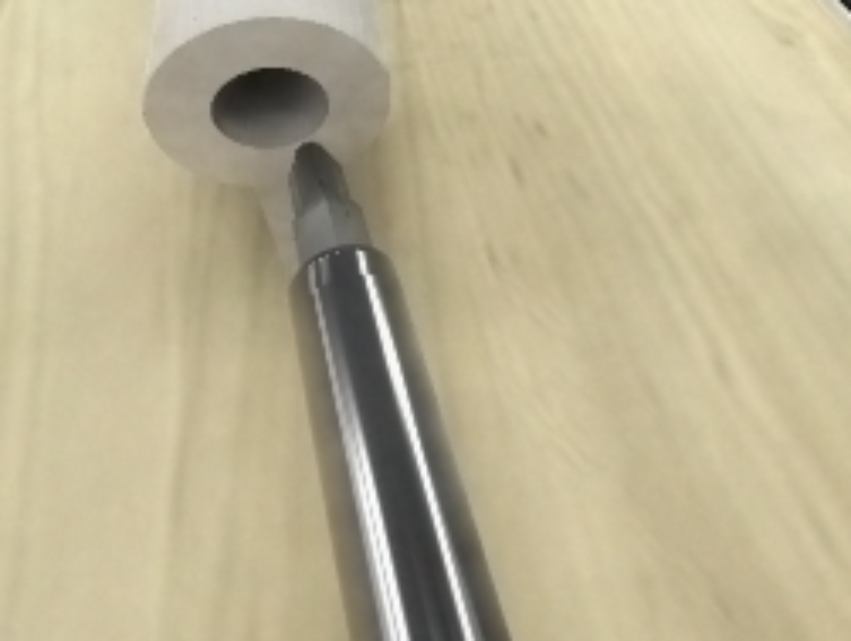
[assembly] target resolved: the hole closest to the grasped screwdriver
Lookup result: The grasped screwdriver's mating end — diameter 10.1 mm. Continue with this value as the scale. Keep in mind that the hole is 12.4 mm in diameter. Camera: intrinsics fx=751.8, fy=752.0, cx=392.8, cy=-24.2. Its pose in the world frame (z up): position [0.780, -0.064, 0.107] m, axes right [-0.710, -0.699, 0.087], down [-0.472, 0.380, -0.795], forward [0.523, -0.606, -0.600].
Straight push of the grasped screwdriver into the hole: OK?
No. Tilt the grasped screwdriver's back end 7 degrees to the left, pivoting on its leading end. Shift the grasped screwdriver 3.7 mm to the left and 2.0 mm nearer to the camera. Then push it straight in.
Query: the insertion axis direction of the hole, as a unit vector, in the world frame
[0.80, -0.60, 0.00]
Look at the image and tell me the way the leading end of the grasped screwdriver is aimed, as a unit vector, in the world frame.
[0.87, -0.49, 0.01]
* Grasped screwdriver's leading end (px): (308, 148)
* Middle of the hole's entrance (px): (270, 109)
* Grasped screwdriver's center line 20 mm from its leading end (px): (353, 333)
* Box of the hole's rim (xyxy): [210, 67, 329, 148]
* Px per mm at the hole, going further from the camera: 6.5
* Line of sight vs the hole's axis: 47 degrees
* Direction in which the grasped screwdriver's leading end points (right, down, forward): [-0.28, -0.61, 0.74]
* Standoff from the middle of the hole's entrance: 4.0 mm
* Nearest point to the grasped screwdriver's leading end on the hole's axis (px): (271, 139)
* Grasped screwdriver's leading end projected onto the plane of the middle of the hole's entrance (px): (306, 119)
